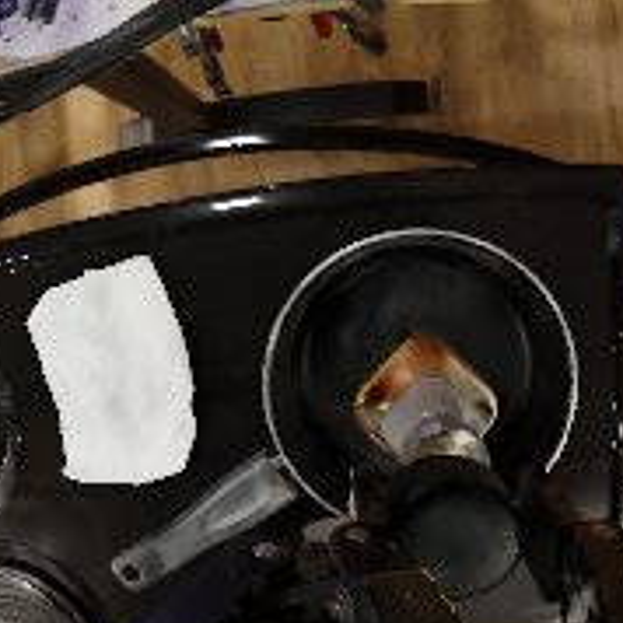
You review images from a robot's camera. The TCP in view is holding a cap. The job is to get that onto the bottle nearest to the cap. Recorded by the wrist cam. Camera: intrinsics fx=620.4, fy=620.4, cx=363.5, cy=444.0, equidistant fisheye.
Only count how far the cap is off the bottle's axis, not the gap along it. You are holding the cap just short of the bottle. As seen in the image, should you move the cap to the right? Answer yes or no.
Yes
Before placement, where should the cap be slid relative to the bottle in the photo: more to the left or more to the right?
It should be slid more to the right.
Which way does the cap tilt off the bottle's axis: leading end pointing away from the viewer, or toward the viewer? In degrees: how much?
toward, 5°
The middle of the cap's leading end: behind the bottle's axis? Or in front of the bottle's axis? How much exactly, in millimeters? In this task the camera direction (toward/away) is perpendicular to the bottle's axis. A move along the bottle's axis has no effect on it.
in front, 11.8 mm
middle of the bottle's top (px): (448, 467)
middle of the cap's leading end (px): (445, 513)
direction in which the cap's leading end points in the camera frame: [-0.01, -0.37, 0.93]
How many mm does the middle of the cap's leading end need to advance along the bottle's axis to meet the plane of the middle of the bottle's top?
Hard to tell at this size: roughly 49 to 75 mm. A closer look would settle it.
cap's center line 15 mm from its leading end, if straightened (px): (451, 535)
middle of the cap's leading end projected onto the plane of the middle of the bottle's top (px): (426, 443)
